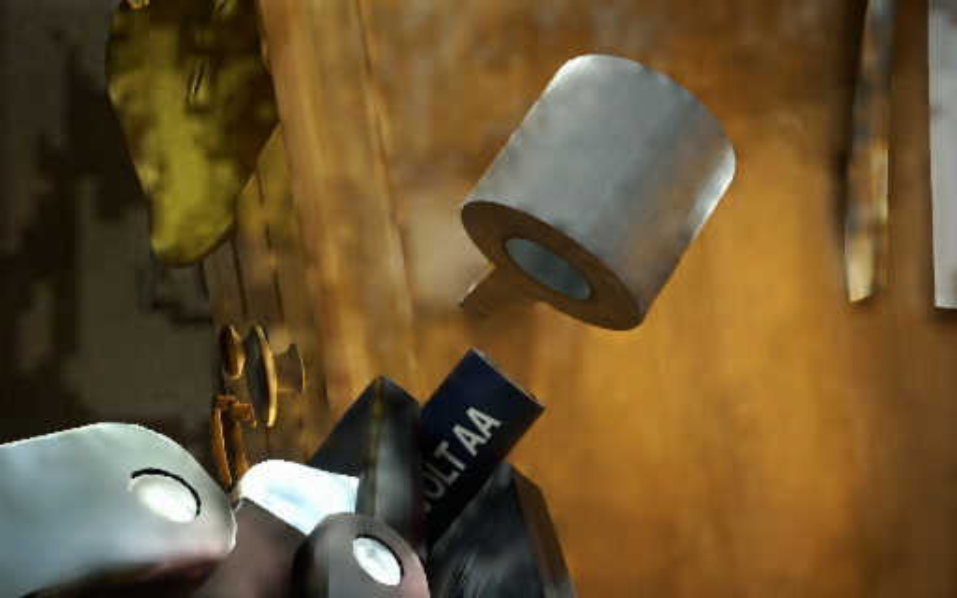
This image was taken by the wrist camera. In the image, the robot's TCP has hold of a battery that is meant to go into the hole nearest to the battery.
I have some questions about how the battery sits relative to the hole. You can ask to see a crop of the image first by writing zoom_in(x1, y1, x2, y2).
zoom_in(360, 150, 790, 580)
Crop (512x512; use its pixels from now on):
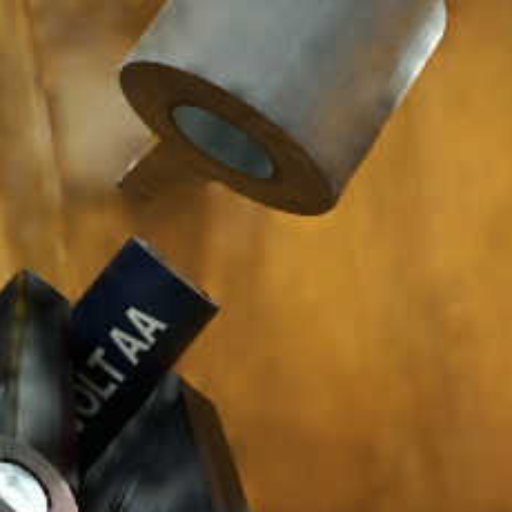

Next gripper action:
Tilt the battery's back end 6° right and 15° to the near side, pivoting on its leading end. Move the battery 4.2 mm left and 5.4 mm to the far side. Then slide it straight in.

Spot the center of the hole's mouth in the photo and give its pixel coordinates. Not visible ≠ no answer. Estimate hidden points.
x=222, y=142

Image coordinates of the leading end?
x=177, y=269

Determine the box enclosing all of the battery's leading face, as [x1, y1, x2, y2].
[132, 233, 222, 307]

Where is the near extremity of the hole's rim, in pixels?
x=232, y=125

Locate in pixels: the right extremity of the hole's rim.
x=271, y=174

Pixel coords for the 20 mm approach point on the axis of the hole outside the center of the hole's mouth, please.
x=139, y=266

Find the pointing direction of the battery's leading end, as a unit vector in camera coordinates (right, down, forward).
[0.63, -0.77, -0.02]

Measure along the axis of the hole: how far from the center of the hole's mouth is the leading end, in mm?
18.6 mm

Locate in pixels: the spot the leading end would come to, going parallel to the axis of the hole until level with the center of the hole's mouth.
x=257, y=148

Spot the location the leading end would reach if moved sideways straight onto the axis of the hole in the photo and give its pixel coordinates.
x=145, y=257
